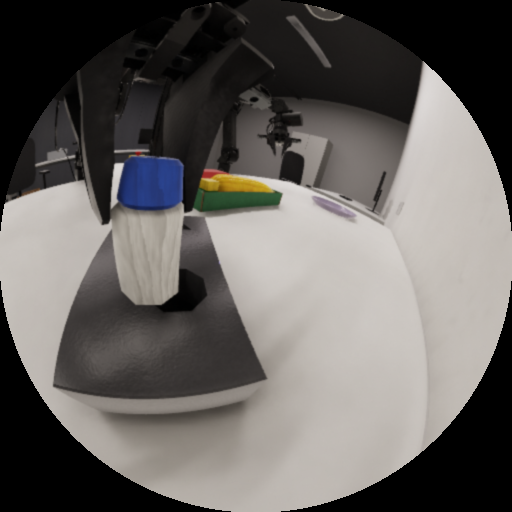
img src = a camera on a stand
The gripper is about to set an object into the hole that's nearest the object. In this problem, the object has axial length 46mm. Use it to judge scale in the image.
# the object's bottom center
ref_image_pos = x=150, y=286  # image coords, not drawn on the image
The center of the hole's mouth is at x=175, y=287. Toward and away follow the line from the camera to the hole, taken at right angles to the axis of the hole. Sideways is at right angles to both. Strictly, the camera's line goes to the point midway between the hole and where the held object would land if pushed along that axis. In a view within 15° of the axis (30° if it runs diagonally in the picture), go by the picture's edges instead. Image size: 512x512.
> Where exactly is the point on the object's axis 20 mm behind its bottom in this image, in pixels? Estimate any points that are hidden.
x=148, y=239

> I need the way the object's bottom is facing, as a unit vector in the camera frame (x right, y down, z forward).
[-0.28, 0.84, 0.46]

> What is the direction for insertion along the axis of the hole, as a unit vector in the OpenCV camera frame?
[-0.25, 0.83, 0.50]

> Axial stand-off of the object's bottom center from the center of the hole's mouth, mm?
8.6 mm

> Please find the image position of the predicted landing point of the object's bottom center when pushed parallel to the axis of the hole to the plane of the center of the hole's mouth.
x=153, y=301

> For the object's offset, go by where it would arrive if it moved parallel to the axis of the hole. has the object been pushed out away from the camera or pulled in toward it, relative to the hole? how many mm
pulled in toward the camera, 6.9 mm

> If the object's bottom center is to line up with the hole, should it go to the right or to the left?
Right

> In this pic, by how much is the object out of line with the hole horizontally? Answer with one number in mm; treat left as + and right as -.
+11.0 mm

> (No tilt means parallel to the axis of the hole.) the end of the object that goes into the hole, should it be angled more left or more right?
right

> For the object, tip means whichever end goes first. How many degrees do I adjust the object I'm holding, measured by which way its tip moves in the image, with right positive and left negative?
2.8°

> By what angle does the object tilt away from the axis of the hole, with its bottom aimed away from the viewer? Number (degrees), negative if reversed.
-1.5

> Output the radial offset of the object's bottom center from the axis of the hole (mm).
13.0
